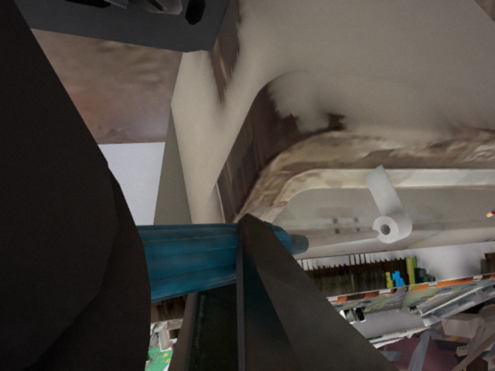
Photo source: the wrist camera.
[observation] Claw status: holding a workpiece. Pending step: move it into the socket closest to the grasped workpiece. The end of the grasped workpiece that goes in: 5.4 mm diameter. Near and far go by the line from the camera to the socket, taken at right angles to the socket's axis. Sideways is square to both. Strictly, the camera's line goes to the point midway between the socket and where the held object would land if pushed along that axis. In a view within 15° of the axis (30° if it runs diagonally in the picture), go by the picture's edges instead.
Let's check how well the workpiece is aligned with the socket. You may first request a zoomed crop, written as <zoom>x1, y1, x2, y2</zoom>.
<zoom>320, 190, 420, 290</zoom>
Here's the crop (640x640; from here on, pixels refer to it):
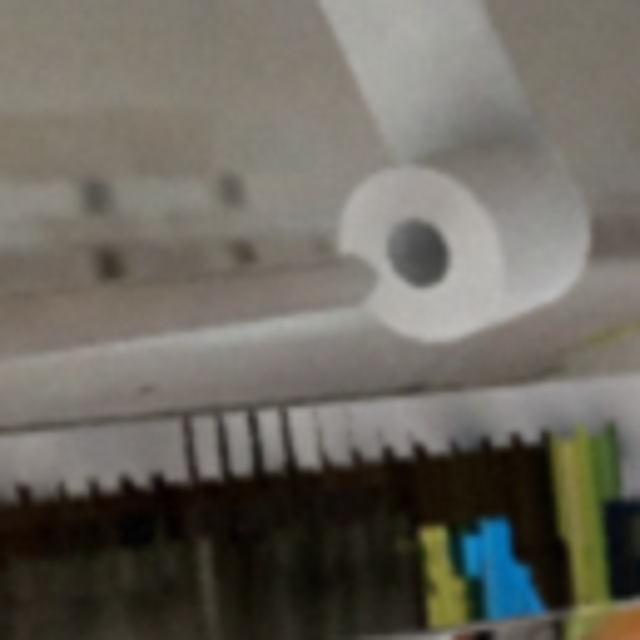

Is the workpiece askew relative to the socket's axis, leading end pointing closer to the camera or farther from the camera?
Farther

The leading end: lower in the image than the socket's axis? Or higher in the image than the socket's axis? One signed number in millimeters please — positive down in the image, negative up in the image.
0.7

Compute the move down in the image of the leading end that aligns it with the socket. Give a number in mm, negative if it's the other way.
-0.7

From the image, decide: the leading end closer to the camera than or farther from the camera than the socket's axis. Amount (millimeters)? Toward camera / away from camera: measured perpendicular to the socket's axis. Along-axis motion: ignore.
Farther, 4.0 mm

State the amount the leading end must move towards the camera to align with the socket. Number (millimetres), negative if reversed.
4.0
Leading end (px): (372, 277)
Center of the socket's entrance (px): (418, 253)
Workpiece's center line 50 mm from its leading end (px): (155, 305)
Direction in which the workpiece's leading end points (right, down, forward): [0.64, 0.05, 0.77]
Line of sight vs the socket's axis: 35 deg
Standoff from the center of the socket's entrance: 3.2 mm
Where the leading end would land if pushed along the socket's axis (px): (390, 270)
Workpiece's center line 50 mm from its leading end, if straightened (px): (57, 390)
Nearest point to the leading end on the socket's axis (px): (400, 259)
